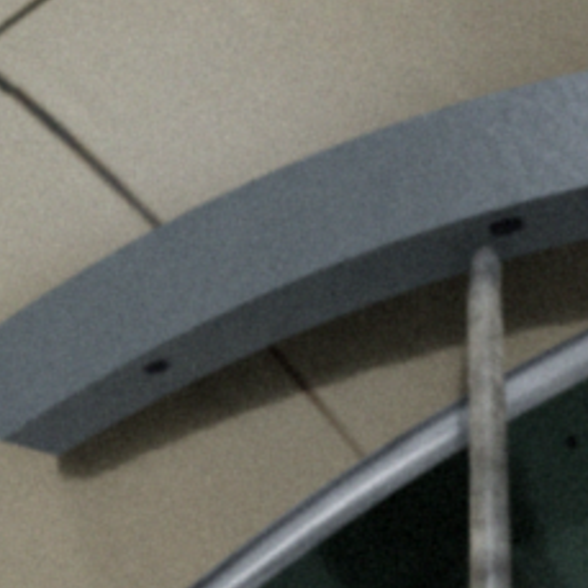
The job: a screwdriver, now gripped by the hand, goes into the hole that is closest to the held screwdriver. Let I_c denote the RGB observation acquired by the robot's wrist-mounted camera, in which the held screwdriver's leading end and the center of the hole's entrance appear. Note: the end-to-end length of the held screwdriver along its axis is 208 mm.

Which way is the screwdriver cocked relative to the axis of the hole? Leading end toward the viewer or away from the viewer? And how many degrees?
away, 22°
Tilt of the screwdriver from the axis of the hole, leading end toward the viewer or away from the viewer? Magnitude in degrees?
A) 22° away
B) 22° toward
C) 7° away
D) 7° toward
A
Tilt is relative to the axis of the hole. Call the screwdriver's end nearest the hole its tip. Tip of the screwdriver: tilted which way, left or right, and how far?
10° to the right
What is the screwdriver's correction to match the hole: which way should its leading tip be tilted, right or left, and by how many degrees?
Left, 10 degrees
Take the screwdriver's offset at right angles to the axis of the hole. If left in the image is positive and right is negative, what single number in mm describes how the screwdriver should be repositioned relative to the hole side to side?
-4.9 mm
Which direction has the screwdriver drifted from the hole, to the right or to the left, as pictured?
It has drifted to the left.
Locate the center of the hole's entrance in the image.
(507, 226)
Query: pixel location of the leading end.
(486, 247)
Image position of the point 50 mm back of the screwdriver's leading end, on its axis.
(489, 426)
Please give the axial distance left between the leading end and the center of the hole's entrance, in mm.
2.7 mm
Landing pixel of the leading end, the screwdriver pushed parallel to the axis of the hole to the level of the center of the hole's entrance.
(482, 237)
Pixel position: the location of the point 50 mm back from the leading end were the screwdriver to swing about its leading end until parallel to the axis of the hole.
(566, 467)
